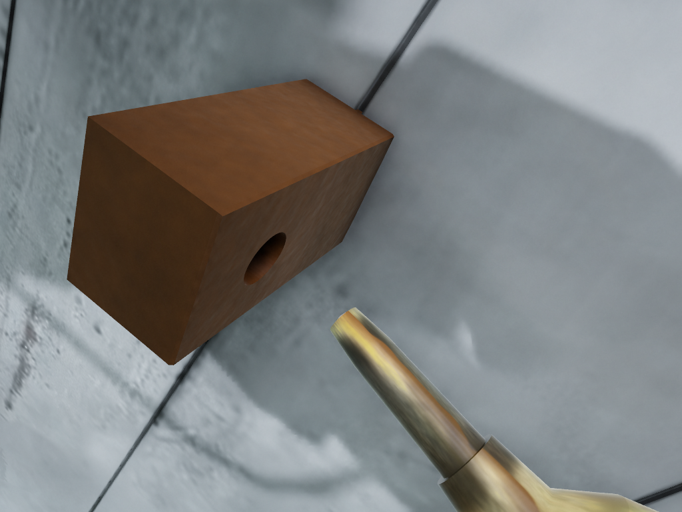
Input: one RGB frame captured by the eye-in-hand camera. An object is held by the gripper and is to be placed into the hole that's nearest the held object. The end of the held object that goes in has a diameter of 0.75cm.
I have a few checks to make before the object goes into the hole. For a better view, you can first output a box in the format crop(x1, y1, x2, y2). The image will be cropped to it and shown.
crop(110, 142, 480, 512)
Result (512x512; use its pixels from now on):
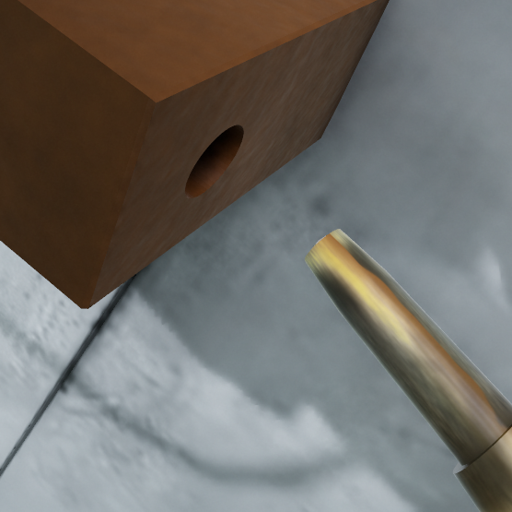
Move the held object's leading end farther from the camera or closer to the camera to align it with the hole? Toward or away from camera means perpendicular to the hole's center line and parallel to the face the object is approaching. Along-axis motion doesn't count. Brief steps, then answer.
Leading end at (318, 240), hole at (215, 161)
Gap along the axis ≈ 13.7 mm
Pushed straight in, it lands at (229, 173)
Its miss has a component of 18.3 px farther from the camera
Scale that way ≈ 2.58 px/mm
Offset = 18.3 / 2.58 = 7.1 mm
Answer: Closer
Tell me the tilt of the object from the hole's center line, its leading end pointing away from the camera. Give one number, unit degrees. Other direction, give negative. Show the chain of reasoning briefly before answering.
If it were straight, the object would be seen about 82° from end-on
It's seen about 77° from end-on
Its tail end leans 82 - 77 = 5° closer to the camera, so its leading end points farther from the camera
Answer: +5
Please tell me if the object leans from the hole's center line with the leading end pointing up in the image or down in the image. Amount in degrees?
12 degrees up
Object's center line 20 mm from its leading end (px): (434, 375)
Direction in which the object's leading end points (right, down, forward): [-0.64, -0.71, 0.31]
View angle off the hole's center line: 72 degrees
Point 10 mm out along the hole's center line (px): (284, 213)
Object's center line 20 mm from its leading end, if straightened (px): (459, 345)
